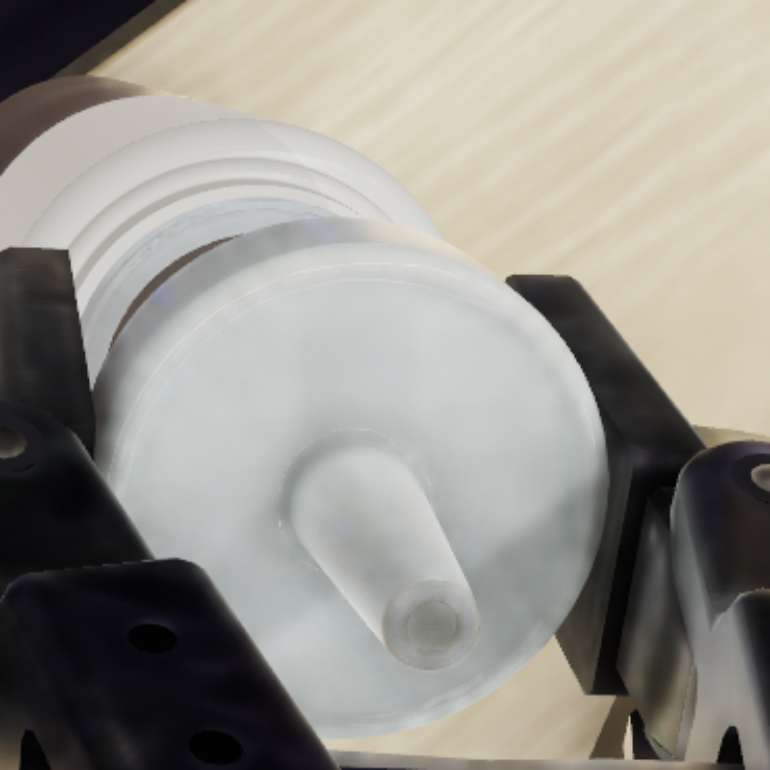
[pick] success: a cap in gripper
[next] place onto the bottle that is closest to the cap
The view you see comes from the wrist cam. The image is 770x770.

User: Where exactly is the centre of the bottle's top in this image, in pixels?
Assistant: [265, 396]

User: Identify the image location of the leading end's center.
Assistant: [325, 457]

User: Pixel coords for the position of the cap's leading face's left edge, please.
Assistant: [79, 459]

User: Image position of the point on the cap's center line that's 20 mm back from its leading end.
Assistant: [383, 546]

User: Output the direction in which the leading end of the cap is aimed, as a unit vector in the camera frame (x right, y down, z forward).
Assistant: [-0.05, -0.19, 0.98]

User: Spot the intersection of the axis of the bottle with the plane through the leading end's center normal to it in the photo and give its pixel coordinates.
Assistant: [312, 443]

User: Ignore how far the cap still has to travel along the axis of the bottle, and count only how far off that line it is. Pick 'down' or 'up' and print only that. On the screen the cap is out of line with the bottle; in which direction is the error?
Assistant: down

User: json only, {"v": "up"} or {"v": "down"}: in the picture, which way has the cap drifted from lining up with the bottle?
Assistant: {"v": "down"}

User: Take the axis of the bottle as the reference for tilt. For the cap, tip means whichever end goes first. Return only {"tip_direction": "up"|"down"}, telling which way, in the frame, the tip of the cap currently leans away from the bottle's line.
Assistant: {"tip_direction": "up"}

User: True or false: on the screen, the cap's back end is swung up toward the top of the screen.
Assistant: False

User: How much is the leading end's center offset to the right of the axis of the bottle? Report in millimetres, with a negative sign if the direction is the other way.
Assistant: 1.1

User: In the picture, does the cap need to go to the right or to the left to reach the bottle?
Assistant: It needs to go to the left.

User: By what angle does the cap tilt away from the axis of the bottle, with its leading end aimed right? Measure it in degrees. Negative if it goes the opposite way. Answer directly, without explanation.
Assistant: 2

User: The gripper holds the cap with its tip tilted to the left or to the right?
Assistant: The tip is tilted to the right.
